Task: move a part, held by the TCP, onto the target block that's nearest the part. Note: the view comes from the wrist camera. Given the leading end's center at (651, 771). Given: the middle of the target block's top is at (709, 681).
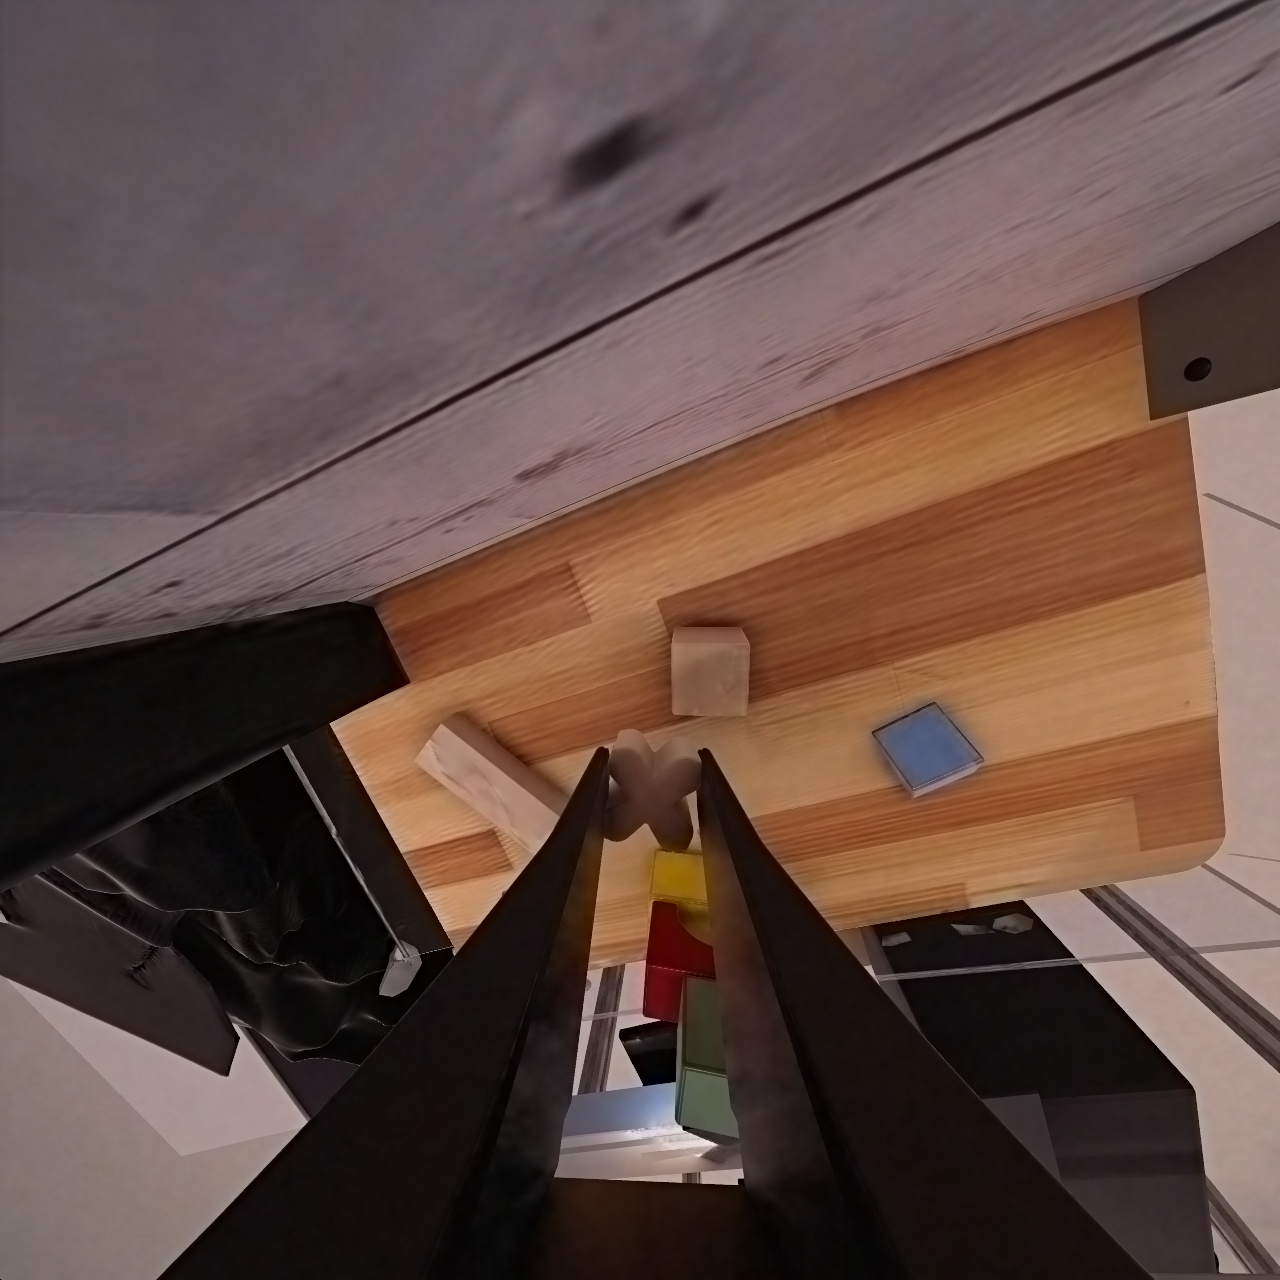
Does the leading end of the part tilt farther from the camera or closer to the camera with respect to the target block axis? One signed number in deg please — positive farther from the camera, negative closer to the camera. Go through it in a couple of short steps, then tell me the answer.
If it were straight, the part would be seen about 33° from end-on
It's seen about 17° from end-on
Its back end leans 33 - 17 = 16° closer to the camera, so its leading end points farther from the camera
Final answer: 16
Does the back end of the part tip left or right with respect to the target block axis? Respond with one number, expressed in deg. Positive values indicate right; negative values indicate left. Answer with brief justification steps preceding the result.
Leading end at (651, 771)
20 mm back along its center line: (650, 793)
If it were straight, that would be at (643, 811)
The difference has a component of 5.8 px right
At about 3.64 px/mm, that's 5.8 / 3.64 = 1.6 mm
Its back end leans asin(1.6 / 20) = 5° that way, so its leading end points left
Final answer: 5
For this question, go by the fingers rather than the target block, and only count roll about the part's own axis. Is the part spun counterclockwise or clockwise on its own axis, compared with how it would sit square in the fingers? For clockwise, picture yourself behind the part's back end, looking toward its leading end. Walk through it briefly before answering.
Across its leading end, its midline runs from (611, 764) to (690, 777)
Square in the fingers, that would run from (611, 770) to (691, 772)
So it's rolled about 8° clockwise
Final answer: Clockwise
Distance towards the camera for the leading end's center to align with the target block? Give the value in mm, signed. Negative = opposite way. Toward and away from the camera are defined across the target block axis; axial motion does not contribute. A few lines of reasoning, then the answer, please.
Leading end at (651, 771), target block at (709, 681)
Gap along the axis ≈ 35.1 mm
Pushed straight on, it lands at (659, 722)
Its miss has a component of 44.8 px farther from the camera
Scale that way ≈ 2.33 px/mm
Offset = 44.8 / 2.33 = 19.2 mm
Final answer: 19.2
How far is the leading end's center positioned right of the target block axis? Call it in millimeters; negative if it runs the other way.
-19.1
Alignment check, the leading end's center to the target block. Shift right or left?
Right
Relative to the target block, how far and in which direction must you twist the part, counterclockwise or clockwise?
Twist it 9° counterclockwise.
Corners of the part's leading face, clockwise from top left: (617, 725), (696, 738), (684, 816), (605, 803)
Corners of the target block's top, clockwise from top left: (671, 643), (750, 643), (747, 718), (671, 716)
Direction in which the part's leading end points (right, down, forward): [0.04, 0.01, 1.00]
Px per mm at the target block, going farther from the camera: 2.4
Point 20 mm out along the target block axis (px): (712, 701)
